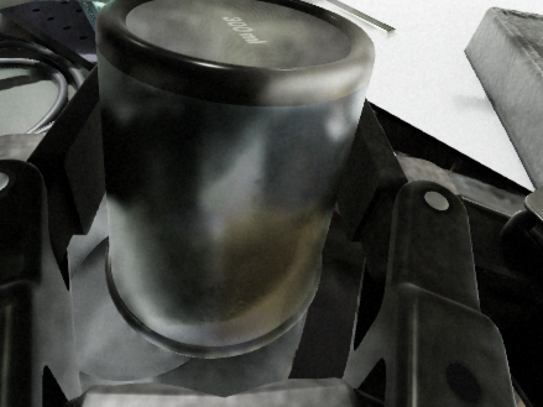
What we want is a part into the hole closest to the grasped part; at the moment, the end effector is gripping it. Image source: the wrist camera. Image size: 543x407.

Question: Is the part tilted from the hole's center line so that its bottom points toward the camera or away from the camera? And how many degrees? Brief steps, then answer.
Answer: Bottom at [219, 243]
50 mm back along its center line: [234, 102]
If it were straight, that would be at [212, 118]
The difference has a component of 14.7 px away from the camera
At about 2.85 px/mm, that's 14.7 / 2.85 = 5.2 mm
Its top leans asin(5.2 / 50) = 6° that way, so its bottom points toward the camera
So: Toward, 6°
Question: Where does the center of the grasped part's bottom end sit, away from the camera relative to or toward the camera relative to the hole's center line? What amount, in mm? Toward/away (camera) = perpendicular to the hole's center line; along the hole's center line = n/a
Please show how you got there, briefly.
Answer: Bottom at [219, 243], hole at [153, 262]
Gap along the axis ≈ 18.6 mm
Pushed straight in, it lands at [220, 273]
Its miss has a component of 29.6 px toward the camera
Scale that way ≈ 2.76 px/mm
Offset = 29.6 / 2.76 = 10.7 mm
So: Toward, 10.7 mm
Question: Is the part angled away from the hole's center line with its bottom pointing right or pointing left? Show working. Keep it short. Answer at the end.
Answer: Bottom at [219, 243]
50 mm back along its center line: [234, 102]
If it were straight, that would be at [212, 118]
The difference has a component of 26.7 px right
At about 4.39 px/mm, that's 26.7 / 4.39 = 6.1 mm
Its top leans asin(6.1 / 50) = 7° that way, so its bottom points left
So: Left
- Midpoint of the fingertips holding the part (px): [231, 92]
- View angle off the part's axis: 38°
